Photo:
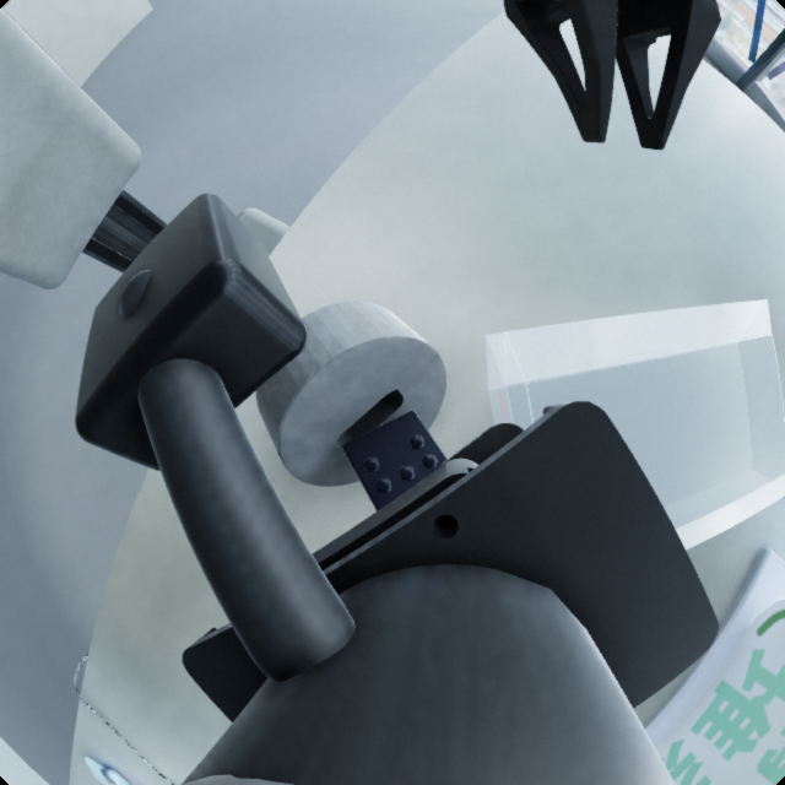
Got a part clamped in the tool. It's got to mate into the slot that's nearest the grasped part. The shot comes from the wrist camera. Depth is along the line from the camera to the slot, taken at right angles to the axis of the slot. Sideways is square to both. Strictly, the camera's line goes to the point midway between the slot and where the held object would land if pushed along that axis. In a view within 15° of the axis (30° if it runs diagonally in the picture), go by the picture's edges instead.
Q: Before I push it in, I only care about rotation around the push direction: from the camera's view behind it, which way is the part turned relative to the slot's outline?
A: Clockwise
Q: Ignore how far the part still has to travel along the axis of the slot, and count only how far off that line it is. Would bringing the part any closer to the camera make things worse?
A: No
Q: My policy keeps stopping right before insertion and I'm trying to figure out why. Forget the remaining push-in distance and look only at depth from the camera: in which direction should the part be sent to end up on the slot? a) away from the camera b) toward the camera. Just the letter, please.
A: b
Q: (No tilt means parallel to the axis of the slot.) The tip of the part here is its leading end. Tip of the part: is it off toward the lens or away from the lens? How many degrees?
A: Toward the lens, 10°
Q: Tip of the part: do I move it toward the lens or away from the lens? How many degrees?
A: Away from the lens, 10°
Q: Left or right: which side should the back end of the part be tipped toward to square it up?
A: Right
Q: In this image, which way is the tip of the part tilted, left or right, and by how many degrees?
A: Right, 6 degrees
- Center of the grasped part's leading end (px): [378, 430]
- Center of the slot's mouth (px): [370, 421]
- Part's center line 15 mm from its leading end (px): [393, 456]
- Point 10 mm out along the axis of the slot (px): [380, 435]
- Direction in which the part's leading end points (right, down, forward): [-0.48, -0.73, 0.49]
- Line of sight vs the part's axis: 64 degrees
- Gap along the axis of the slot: 0.0049 m
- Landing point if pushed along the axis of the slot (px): [373, 424]
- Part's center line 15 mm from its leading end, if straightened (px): [394, 452]
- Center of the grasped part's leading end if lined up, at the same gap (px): [375, 428]
